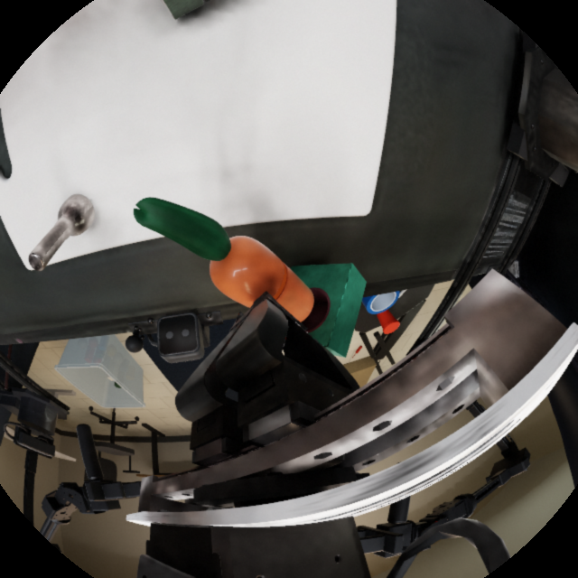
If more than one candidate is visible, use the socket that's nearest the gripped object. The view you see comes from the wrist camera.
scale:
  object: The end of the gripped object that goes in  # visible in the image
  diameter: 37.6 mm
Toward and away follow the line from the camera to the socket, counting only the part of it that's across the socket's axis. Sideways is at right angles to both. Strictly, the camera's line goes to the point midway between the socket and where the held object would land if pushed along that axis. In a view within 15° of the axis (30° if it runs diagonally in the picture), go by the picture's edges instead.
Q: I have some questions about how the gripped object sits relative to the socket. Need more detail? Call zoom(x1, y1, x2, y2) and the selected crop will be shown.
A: zoom(160, 170, 430, 440)
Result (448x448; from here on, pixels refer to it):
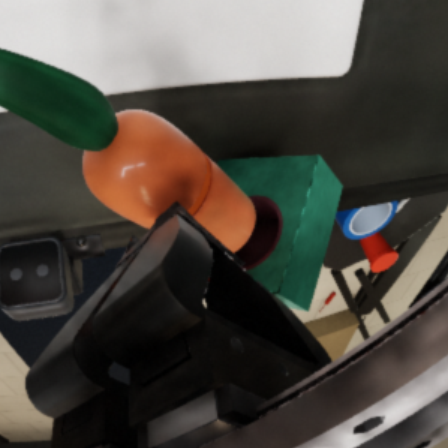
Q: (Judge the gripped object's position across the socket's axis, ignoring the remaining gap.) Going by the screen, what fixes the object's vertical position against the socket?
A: Bring it higher
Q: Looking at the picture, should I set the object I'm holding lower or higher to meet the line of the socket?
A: higher
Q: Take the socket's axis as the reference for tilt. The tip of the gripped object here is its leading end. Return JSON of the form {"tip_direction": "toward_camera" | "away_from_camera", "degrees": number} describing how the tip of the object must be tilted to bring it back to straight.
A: {"tip_direction": "toward_camera", "degrees": 5}
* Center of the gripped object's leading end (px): x=224, y=223
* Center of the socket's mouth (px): x=245, y=232
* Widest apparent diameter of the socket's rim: 76 px
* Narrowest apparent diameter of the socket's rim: 57 px
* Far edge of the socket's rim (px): x=223, y=216
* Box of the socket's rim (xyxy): [214, 198, 279, 268]
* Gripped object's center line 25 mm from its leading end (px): x=192, y=202
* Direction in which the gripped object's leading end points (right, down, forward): [0.56, 0.42, 0.71]
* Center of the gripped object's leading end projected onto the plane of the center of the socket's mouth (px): x=244, y=238
